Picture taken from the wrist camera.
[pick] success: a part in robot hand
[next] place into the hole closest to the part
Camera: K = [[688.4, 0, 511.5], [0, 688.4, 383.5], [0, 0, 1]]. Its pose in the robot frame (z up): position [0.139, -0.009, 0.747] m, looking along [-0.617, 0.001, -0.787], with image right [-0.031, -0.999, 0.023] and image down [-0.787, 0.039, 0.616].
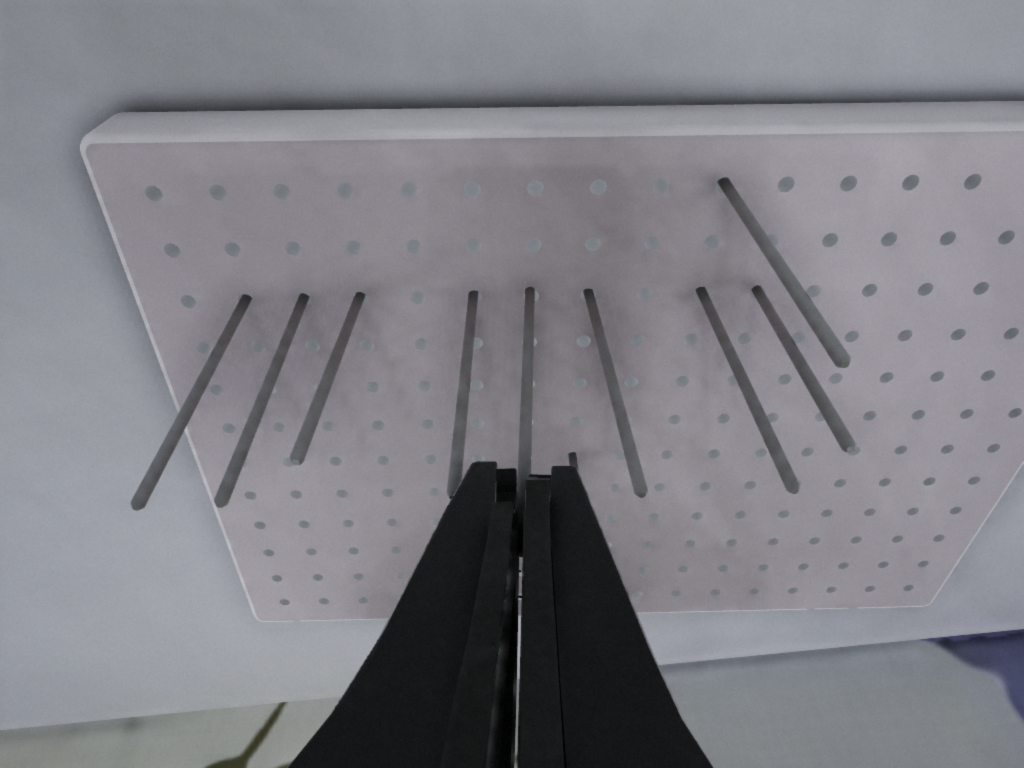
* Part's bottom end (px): [530, 289]
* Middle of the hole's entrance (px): [531, 295]
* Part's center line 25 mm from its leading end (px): [527, 380]
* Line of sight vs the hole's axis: 31 degrees
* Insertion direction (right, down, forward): [-0.02, -0.62, 0.79]
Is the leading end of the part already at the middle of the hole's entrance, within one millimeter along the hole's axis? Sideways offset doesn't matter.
Yes
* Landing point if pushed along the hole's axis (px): [529, 287]
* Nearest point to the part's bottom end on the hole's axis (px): [531, 297]
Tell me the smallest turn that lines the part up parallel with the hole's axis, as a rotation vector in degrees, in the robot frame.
[3, 1, 0]
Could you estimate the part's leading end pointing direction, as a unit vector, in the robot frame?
[0.02, -0.06, -1.00]
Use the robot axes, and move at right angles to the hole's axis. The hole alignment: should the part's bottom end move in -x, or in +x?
-x
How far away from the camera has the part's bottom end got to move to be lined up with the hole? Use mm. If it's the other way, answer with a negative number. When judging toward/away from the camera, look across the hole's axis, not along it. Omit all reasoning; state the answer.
2
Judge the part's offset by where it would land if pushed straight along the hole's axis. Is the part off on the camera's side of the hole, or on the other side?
the camera's side
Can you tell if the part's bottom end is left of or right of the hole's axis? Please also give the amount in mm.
0 mm
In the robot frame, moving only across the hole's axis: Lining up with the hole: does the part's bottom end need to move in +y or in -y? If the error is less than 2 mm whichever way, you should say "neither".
neither
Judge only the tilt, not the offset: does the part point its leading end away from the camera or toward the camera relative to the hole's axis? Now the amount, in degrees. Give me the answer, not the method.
Toward, 1 degree
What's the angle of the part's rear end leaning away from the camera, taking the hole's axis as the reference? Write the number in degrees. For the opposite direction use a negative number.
1
